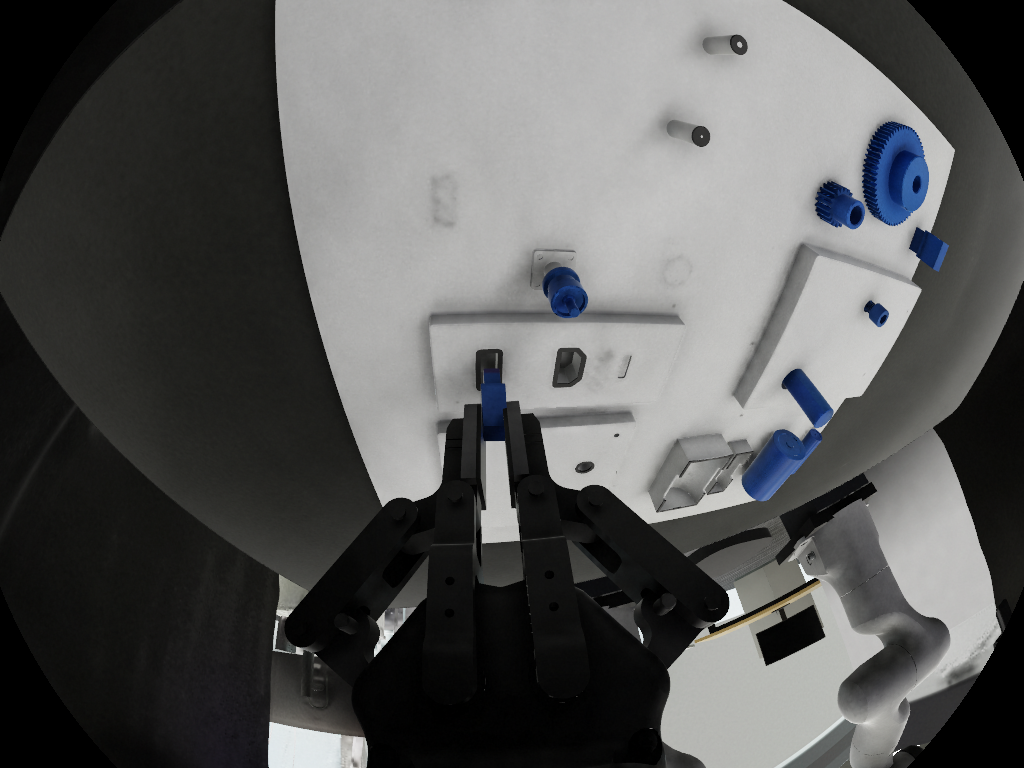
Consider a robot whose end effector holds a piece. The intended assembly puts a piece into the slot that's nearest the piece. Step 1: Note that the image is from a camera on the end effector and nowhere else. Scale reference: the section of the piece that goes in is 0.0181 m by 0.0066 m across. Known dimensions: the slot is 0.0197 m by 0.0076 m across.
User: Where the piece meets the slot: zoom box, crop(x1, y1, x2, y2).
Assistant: crop(400, 290, 550, 440)
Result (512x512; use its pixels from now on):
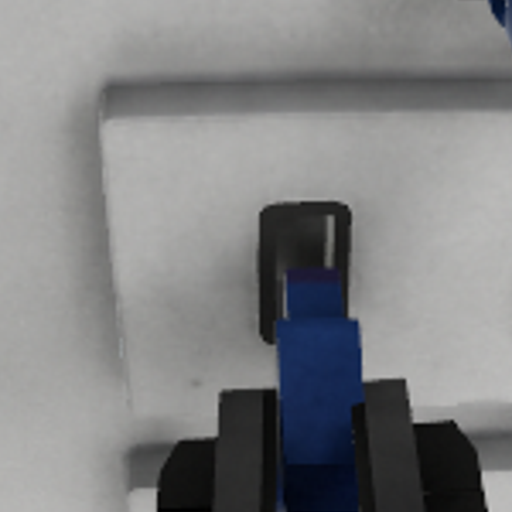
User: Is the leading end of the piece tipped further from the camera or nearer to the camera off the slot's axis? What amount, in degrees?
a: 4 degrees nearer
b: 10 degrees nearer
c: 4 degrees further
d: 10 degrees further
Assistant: a
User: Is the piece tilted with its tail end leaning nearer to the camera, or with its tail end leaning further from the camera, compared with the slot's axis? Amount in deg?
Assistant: 4 degrees further
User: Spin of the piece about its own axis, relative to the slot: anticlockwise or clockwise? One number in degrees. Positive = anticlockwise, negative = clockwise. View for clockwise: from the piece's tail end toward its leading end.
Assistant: -1
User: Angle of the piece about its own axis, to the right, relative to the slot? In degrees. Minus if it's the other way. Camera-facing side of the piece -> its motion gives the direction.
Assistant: +1
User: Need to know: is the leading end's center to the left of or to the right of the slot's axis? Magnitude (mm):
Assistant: 0.1 mm right
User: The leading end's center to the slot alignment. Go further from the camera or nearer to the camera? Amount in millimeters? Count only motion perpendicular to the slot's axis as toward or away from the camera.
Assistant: 0.1 mm further
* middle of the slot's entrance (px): [304, 276]
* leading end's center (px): [309, 318]
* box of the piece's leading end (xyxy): [282, 266, 339, 366]
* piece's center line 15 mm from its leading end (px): [316, 409]
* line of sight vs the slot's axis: 40 degrees
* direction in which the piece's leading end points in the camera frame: [-0.09, -0.72, 0.69]
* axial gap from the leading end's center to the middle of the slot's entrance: 8.4 mm
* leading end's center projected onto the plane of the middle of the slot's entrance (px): [305, 275]
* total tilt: 4 degrees
